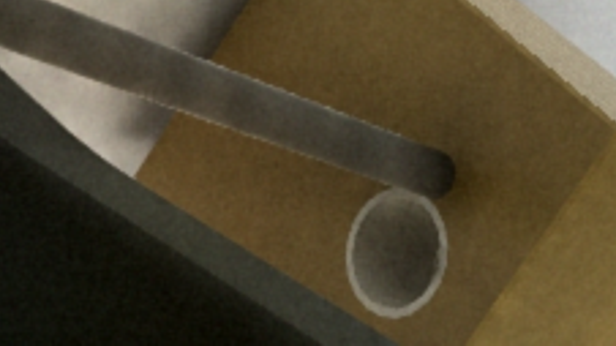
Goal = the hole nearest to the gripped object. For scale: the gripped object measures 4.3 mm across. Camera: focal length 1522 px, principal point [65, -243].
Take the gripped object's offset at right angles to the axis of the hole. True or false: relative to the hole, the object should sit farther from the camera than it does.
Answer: True

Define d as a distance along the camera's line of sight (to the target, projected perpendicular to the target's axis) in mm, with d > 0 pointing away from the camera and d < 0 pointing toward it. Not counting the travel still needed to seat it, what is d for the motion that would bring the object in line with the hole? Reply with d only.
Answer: 2.4

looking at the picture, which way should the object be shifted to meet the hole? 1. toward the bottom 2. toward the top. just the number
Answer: 1

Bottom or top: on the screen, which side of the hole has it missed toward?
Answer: top
